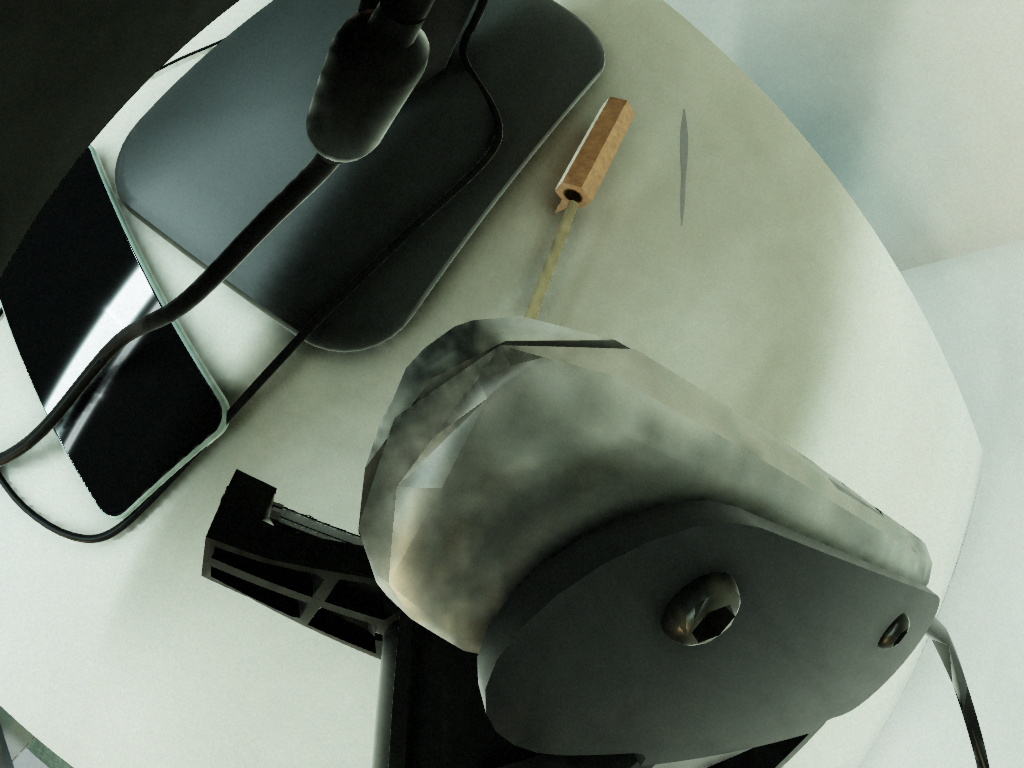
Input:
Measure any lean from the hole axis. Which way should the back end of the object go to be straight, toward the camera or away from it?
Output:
Toward the camera, by 5°.
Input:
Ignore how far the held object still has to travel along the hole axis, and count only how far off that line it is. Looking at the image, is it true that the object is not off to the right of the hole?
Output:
No
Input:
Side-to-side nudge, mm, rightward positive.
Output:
-1.6 mm
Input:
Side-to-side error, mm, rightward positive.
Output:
1.6 mm
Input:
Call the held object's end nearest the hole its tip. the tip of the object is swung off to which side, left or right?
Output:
left
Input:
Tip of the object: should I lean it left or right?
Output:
Right.
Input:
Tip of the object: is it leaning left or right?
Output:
Left.
